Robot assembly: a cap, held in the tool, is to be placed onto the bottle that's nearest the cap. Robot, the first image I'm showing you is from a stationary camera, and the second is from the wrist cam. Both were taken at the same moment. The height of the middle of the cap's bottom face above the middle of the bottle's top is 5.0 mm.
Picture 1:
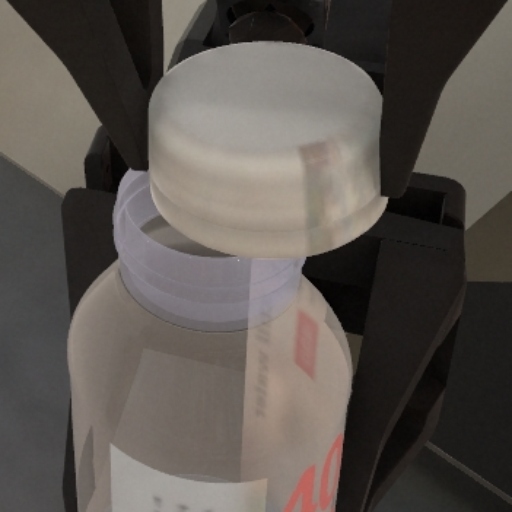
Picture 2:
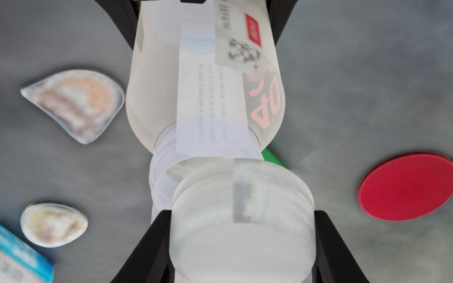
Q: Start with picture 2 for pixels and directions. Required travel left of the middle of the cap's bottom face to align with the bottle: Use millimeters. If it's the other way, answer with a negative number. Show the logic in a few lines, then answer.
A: Leading end at (243, 205), bottle at (208, 194)
Gap along the axis ≈ 5.0 mm
Pushed straight on, it lands at (241, 193)
Its miss has a component of 33.6 px right
Scale that way ≈ 3.27 px/mm
Offset = 33.6 / 3.27 = 10.3 mm
Answer: 10.3

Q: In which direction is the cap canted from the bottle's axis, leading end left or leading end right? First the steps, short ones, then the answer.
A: Leading end at (243, 205)
20 mm back along its center line: (241, 262)
If it were straight, that would be at (247, 262)
The difference has a component of 6.0 px left
At about 3.7 px/mm, that's 6.0 / 3.7 = 1.6 mm
Its rear end leans asin(1.6 / 20) = 5° that way, so its leading end points right
Answer: Right
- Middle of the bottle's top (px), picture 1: (209, 196)
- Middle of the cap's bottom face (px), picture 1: (266, 186)
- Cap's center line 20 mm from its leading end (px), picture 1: (262, 95)
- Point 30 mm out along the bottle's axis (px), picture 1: (212, 64)
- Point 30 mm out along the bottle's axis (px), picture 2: (210, 280)
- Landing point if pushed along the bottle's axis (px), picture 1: (265, 207)
